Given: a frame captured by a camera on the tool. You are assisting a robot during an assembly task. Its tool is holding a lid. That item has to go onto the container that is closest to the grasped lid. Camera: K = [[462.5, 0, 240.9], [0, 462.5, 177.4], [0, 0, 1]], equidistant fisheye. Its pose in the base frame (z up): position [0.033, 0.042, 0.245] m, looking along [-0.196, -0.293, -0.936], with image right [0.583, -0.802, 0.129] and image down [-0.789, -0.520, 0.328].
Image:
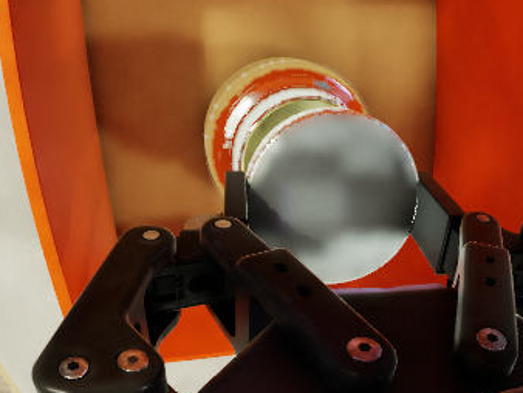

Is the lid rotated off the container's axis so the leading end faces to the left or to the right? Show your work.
Leading end at (329, 192)
10 mm back along its center line: (334, 199)
If it were straight, that would be at (337, 202)
The difference has a component of 3.5 px to the left
At about 2.67 px/mm, that's 3.5 / 2.67 = 1.3 mm
Its rear end leans asin(1.3 / 10) = 7° that way, so its leading end points to the right
=> Right
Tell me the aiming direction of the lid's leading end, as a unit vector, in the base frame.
[-0.04, -0.19, -0.98]
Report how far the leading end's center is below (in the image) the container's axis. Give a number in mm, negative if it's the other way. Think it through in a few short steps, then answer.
Leading end at (329, 192), container at (307, 163)
Gap along the axis ≈ 28.1 mm
Pushed straight on, it lands at (309, 169)
Its miss has a component of 5.6 px toward the bottom of the picture
Scale that way ≈ 2.23 px/mm
Offset = 5.6 / 2.23 = 2.5 mm
=> +2.5
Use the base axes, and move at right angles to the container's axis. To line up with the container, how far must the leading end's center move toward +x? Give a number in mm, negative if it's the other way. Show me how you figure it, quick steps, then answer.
Move to the right ≈ -1.2 mm, along [0.59, -0.81, 0.00]
Move toward the bottom of the picture ≈ -2.5 mm, along [-0.81, -0.59, 0.00]
x: -1.2 × 0.59 + -2.5 × -0.81 = 1.3 mm
=> +1.3
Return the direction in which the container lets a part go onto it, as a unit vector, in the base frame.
[0.00, 0.00, -1.00]
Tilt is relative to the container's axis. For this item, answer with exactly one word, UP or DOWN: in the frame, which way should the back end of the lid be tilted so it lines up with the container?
DOWN
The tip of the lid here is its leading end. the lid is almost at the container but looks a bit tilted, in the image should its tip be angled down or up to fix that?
its tip should be angled up.
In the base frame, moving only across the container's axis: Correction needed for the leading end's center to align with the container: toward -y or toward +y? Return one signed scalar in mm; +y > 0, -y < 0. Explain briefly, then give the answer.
Move to the right ≈ -1.2 mm, along [0.59, -0.81, 0.00]
Move toward the bottom of the picture ≈ -2.5 mm, along [-0.81, -0.59, 0.00]
y: -1.2 × -0.81 + -2.5 × -0.59 = 2.4 mm
=> +2.4
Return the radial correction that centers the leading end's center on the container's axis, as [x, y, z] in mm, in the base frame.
[1.3, 2.4, 0.0]
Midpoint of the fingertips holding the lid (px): (328, 190)
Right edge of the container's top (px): (370, 161)
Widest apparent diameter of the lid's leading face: 168 px
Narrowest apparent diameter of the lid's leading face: 161 px
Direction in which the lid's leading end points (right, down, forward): [0.00, -0.19, 0.98]
